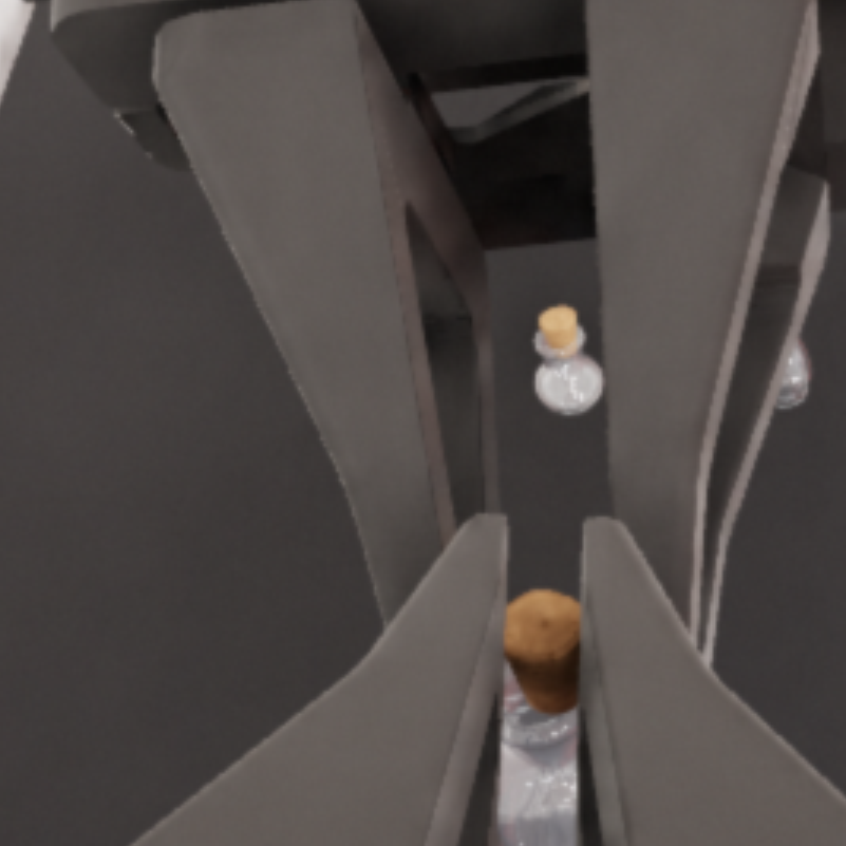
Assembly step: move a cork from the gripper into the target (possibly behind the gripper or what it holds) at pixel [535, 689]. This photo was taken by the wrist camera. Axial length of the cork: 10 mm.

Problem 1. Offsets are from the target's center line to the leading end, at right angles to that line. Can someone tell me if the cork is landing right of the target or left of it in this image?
It's landing right of it.
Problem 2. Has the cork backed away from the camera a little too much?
No
